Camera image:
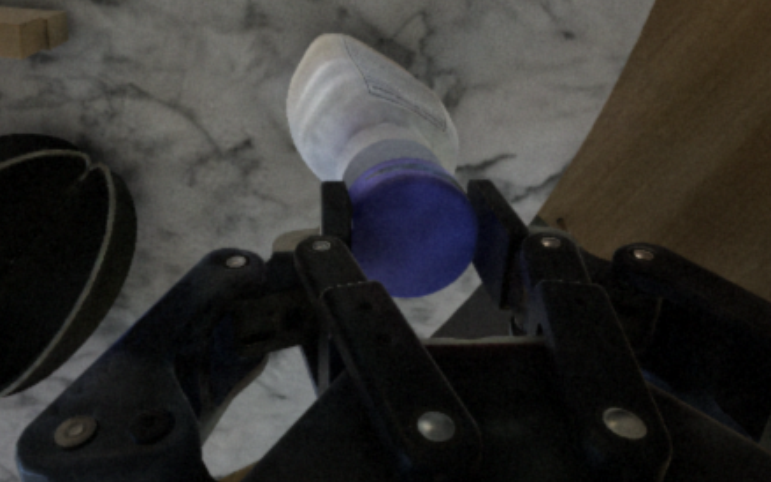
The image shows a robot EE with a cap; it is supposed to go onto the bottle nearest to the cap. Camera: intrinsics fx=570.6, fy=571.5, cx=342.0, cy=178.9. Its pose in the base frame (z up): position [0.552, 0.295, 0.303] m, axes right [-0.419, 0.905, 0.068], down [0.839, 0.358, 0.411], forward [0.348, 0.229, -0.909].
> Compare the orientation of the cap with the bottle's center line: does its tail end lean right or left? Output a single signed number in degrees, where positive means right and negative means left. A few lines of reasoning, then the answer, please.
Leading end at (403, 217)
10 mm back along its center line: (409, 234)
If it were straight, that would be at (409, 234)
The difference has a component of 0.2 px left
At about 3.5 px/mm, that's 0.2 / 3.5 = 0.1 mm
Its tail end leans asin(0.1 / 10) = 1° that way, so its leading end points right
So: -1

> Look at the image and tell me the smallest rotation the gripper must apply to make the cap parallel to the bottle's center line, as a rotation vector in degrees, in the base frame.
[-1, 0, 0]

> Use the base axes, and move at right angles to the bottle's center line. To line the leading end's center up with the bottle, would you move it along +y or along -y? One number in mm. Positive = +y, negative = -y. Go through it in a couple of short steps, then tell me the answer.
Move right ≈ 0.2 mm, along [-0.70, 0.71, 0.00]
Move to the far side ≈ -1.6 mm, along [0.71, 0.70, 0.00]
y: 0.2 × 0.71 + -1.6 × 0.7 = -1.0 mm
So: -1.0

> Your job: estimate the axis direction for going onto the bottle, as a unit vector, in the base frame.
[0.00, 0.00, -1.00]

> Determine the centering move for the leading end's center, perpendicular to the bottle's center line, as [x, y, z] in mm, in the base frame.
[-1.2, -1.0, 0.0]

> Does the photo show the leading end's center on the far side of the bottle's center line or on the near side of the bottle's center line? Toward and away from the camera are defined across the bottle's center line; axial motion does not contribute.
far side

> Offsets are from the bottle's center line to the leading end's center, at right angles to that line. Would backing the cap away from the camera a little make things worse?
Yes

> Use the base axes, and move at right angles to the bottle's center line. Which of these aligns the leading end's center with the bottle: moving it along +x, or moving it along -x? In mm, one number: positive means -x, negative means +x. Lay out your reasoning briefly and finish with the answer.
Move right ≈ 0.2 mm, along [-0.70, 0.71, 0.00]
Move to the far side ≈ -1.6 mm, along [0.71, 0.70, 0.00]
x: 0.2 × -0.7 + -1.6 × 0.71 = -1.3 mm
So: +1.3

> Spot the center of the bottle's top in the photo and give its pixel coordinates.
(394, 188)

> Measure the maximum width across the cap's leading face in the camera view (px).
129

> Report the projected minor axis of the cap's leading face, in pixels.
115

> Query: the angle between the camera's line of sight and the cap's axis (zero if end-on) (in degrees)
29

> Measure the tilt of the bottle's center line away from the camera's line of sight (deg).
27

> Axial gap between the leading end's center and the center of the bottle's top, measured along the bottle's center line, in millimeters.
18.0 mm

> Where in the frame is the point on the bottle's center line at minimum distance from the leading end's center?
(403, 213)

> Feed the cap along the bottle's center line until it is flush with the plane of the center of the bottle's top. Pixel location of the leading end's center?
(395, 192)

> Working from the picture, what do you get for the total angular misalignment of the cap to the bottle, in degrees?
1
